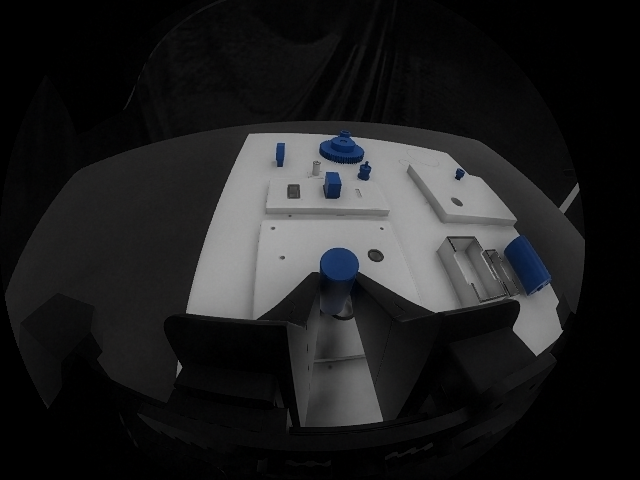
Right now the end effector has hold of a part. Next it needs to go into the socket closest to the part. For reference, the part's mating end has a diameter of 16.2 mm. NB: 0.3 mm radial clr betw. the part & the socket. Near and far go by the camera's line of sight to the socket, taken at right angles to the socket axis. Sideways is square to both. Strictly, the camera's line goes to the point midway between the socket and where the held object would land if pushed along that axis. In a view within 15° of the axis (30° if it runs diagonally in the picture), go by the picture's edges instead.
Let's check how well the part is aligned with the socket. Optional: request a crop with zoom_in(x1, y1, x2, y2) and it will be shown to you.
zoom_in(280, 220, 410, 350)
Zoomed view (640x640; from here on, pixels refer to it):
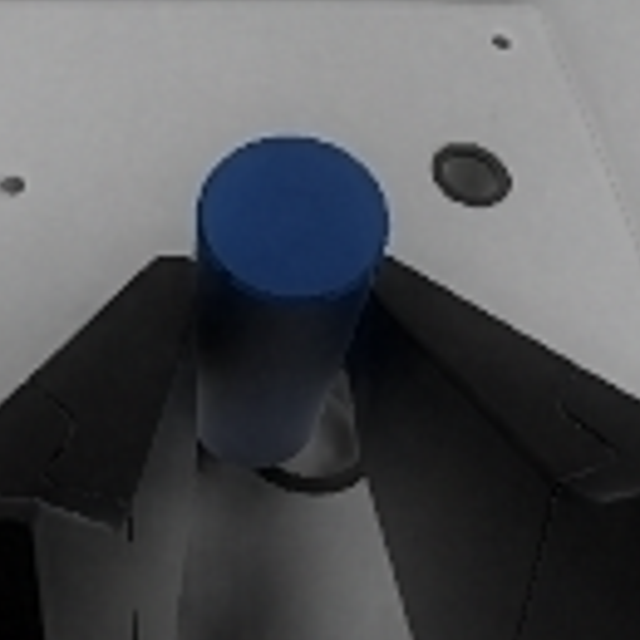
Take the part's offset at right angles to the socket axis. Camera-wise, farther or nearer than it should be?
Nearer
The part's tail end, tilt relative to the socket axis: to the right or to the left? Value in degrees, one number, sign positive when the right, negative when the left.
-1
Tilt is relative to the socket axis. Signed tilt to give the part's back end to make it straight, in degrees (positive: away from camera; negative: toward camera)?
+9°
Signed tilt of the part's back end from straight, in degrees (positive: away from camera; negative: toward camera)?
-9°
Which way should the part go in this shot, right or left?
It should go right.
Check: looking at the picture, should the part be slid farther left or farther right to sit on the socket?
Farther right
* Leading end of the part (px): x=254, y=406
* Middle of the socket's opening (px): x=309, y=414
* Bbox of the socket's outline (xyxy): [242, 356, 375, 476]
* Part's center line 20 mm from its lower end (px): x=266, y=347
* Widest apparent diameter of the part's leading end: 131 px
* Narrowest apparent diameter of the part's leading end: 122 px
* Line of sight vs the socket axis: 28 deg
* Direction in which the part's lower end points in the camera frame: [-0.02, 0.57, 0.82]
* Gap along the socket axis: 2.5 mm
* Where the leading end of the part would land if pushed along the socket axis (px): x=251, y=415
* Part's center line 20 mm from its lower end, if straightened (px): x=280, y=324
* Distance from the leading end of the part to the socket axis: 7.4 mm
